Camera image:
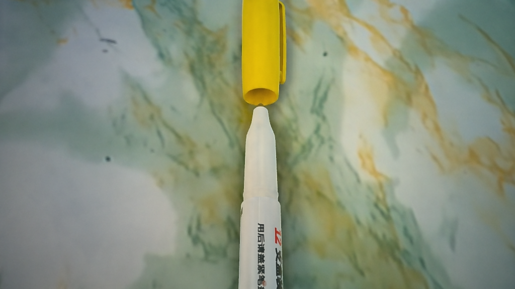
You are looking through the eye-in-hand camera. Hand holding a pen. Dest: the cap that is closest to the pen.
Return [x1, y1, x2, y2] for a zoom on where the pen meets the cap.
[190, 60, 320, 190]
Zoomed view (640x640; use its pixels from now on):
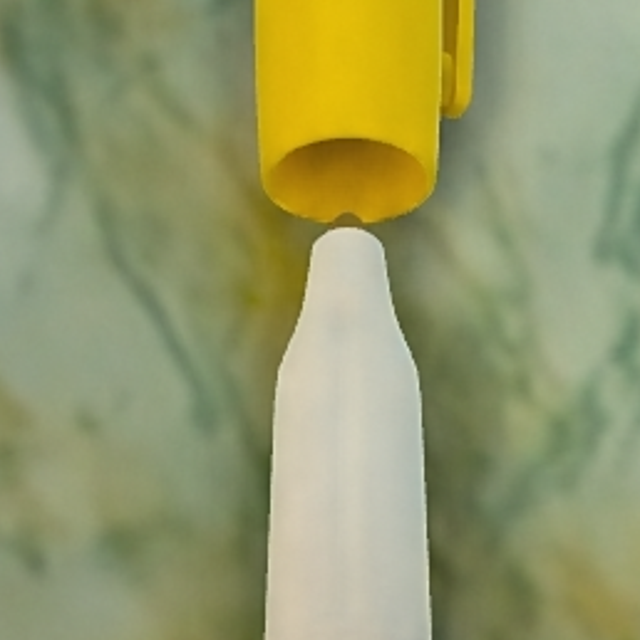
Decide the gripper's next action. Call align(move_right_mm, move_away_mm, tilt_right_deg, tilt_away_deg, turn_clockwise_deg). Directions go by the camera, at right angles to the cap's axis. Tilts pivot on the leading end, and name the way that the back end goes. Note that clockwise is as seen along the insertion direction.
align(0.1, 1.6, 0, 7, 0)
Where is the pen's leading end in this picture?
(347, 215)
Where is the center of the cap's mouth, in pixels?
(348, 181)
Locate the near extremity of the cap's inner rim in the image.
(348, 139)
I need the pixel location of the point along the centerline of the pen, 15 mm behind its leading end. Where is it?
(347, 426)
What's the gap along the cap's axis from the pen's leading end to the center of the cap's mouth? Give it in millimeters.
3 mm
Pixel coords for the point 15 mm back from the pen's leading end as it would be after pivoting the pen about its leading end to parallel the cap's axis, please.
(347, 443)
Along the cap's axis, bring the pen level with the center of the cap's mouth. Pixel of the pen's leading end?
(347, 167)
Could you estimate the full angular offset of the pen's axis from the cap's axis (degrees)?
7
